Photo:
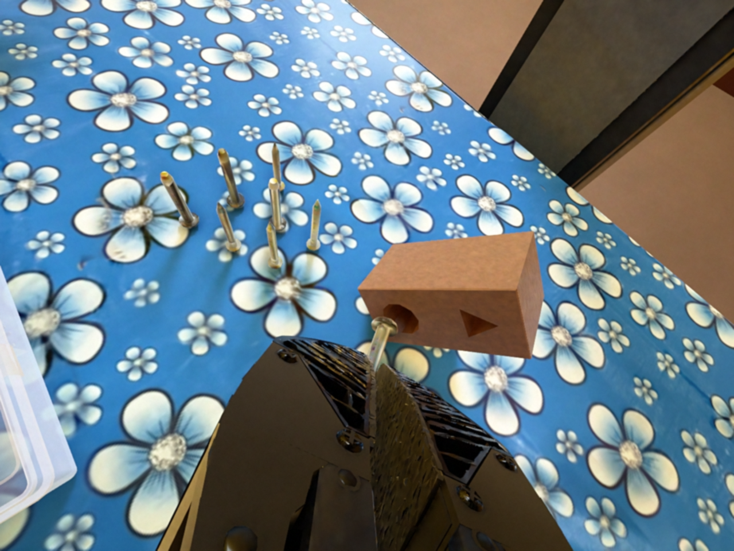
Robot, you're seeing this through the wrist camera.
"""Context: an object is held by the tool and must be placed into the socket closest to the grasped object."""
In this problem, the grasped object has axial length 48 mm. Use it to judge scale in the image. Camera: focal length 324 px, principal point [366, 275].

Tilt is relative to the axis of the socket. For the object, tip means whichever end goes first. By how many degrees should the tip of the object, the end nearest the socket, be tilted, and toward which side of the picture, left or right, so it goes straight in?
11° to the right
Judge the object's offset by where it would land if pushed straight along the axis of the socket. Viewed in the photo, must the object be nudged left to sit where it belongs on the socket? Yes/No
No
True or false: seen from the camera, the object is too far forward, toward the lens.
False
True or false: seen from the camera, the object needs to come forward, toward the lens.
True
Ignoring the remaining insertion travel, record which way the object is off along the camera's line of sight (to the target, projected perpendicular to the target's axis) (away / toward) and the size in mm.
Away, 6 mm
